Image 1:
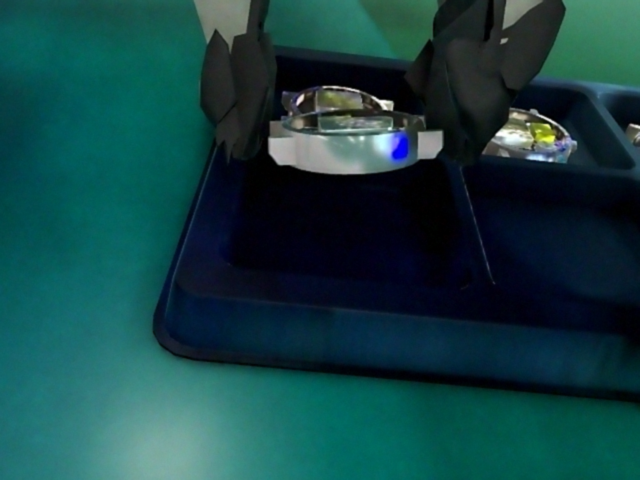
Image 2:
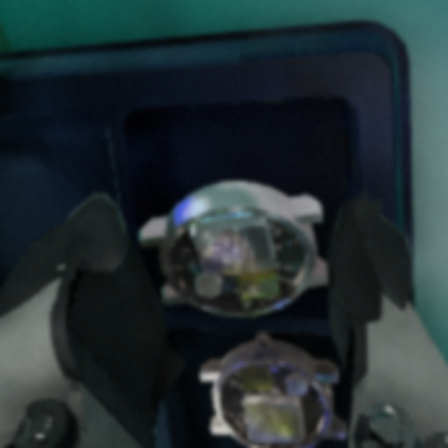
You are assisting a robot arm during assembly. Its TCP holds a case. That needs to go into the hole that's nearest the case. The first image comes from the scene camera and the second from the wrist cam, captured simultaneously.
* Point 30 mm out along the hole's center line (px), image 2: [224, 274]
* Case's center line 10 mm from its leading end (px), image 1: [351, 120]
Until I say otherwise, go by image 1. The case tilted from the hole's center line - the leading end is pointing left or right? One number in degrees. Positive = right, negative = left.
+9
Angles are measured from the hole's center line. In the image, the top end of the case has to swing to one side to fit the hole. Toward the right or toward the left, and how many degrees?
Toward the right, 9°
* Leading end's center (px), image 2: [236, 236]
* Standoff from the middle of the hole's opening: 1.47 cm
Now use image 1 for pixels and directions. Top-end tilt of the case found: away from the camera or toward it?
The top end is tilted 16° away from the camera.
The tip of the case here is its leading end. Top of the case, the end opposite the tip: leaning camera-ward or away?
Away
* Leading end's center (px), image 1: [352, 158]
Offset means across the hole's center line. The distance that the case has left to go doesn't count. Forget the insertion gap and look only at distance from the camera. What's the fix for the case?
Move it away from the camera.
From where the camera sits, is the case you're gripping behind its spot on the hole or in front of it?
In front
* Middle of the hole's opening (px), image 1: [346, 202]
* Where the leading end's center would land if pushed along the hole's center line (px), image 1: [344, 205]
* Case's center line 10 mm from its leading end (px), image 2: [237, 266]
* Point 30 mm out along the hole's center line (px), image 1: [362, 102]
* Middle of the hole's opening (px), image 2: [243, 215]
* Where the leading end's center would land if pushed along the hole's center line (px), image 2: [245, 210]
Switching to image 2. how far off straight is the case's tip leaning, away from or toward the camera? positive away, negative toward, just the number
-13°
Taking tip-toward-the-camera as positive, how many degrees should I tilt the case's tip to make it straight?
-13 degrees
